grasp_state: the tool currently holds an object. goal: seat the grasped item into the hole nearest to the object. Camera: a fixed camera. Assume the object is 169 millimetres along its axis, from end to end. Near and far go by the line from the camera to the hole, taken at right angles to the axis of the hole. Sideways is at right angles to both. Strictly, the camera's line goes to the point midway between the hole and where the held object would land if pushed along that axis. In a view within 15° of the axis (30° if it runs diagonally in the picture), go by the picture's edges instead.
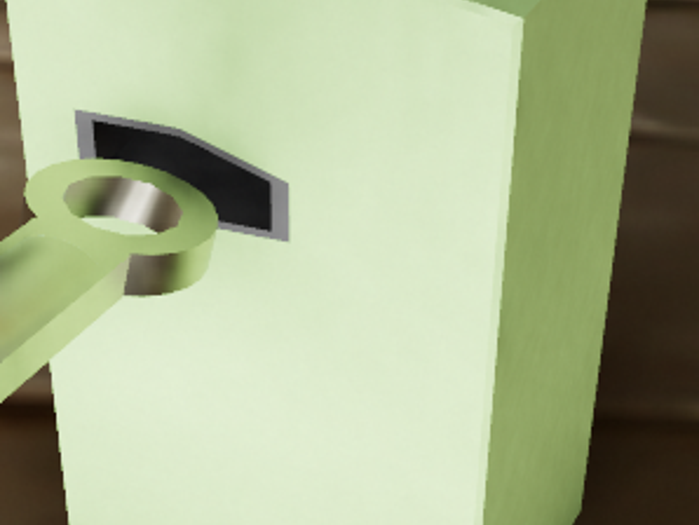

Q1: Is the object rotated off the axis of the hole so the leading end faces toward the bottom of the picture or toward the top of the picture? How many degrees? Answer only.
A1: 3 degrees down
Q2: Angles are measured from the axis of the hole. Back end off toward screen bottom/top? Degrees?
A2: Toward screen top, 3°
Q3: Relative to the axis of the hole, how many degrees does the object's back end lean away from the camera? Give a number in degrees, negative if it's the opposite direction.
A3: -14
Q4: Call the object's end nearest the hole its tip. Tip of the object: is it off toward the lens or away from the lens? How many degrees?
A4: Away from the lens, 14°
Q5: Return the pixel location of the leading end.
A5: (161, 192)
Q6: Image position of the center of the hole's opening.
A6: (182, 176)
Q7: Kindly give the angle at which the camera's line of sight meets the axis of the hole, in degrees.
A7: 49
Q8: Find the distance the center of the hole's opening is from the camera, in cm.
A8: 19.0 cm
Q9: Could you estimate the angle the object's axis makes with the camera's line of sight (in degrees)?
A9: 35
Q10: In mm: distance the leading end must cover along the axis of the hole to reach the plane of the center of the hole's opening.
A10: 3.5 mm
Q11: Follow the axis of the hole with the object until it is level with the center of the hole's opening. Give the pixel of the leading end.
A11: (182, 173)
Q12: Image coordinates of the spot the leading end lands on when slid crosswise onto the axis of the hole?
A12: (161, 195)
